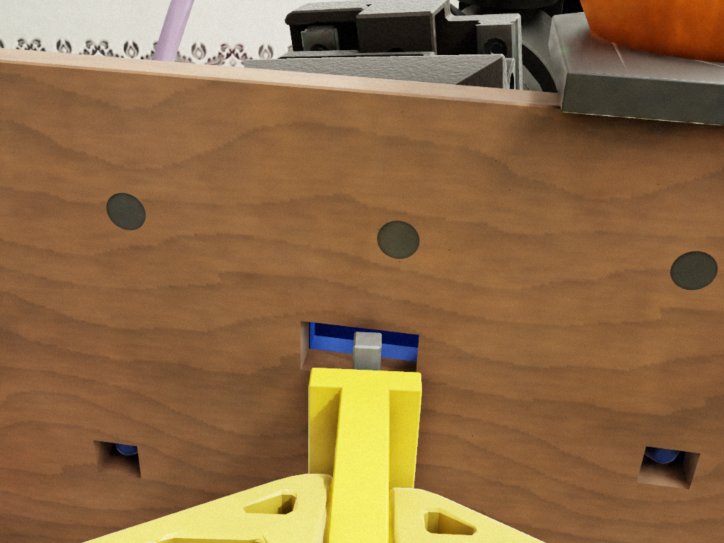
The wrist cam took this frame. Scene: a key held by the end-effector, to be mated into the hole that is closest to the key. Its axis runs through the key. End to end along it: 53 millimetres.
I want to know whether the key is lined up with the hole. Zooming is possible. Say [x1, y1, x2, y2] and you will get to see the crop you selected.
[220, 183, 580, 543]
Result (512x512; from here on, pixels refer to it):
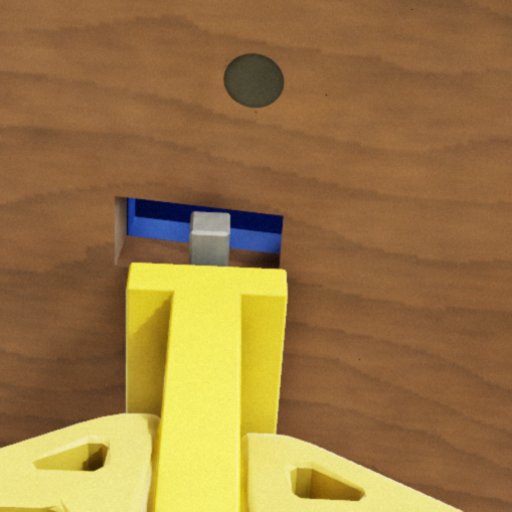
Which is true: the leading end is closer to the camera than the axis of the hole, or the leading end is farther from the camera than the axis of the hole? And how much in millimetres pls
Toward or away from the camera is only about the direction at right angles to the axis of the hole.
1.2 mm farther
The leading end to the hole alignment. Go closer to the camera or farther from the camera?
closer
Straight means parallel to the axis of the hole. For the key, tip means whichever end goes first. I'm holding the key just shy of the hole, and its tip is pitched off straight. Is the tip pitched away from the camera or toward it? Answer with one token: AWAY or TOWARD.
AWAY
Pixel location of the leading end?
x=208, y=274
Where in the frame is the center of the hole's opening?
x=197, y=241
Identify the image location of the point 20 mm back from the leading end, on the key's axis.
x=201, y=406
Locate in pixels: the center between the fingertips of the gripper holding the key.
x=198, y=487
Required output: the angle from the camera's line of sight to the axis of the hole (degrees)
36.0
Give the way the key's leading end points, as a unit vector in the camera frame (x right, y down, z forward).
[0.03, -0.49, 0.87]
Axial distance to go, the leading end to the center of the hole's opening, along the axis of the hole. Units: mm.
3.6 mm
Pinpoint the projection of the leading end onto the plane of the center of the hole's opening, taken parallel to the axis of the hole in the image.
x=213, y=254
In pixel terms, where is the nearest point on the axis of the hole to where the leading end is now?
x=191, y=260
